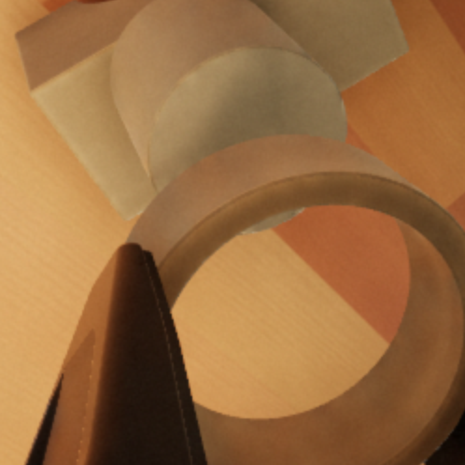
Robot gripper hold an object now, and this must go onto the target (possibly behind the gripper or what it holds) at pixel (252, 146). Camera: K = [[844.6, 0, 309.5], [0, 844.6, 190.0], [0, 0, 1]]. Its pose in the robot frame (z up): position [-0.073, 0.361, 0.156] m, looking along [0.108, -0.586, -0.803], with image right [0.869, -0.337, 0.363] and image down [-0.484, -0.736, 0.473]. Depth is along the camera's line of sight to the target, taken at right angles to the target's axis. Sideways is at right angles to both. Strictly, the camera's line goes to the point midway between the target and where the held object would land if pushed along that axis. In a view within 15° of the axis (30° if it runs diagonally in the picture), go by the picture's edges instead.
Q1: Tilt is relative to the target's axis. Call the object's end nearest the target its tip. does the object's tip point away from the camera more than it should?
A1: yes
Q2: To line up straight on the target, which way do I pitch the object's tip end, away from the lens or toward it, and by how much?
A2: Toward the lens, 12°
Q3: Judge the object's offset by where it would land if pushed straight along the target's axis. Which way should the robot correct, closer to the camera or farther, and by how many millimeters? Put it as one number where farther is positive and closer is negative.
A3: -6 mm
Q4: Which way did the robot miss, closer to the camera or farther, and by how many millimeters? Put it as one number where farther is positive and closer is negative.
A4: +6 mm
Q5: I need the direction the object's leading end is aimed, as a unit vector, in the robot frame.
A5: [-0.01, -0.21, -0.98]
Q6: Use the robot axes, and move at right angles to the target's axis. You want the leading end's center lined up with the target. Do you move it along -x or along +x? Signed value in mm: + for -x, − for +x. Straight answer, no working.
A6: -7
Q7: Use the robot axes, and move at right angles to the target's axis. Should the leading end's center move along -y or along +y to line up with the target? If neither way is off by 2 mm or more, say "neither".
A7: +y
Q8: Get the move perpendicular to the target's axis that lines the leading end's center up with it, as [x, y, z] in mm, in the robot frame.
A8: [6.7, 6.7, 0.0]
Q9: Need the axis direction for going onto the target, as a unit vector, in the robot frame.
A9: [0.00, 0.00, -1.00]
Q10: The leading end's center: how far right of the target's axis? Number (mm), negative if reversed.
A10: -7
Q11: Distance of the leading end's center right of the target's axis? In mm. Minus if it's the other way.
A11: -7
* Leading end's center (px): (281, 296)
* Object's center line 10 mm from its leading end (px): (305, 335)
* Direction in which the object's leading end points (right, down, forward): [-0.29, -0.30, 0.91]
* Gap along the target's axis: 22 mm
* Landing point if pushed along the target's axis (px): (228, 205)
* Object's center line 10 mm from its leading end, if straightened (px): (312, 349)
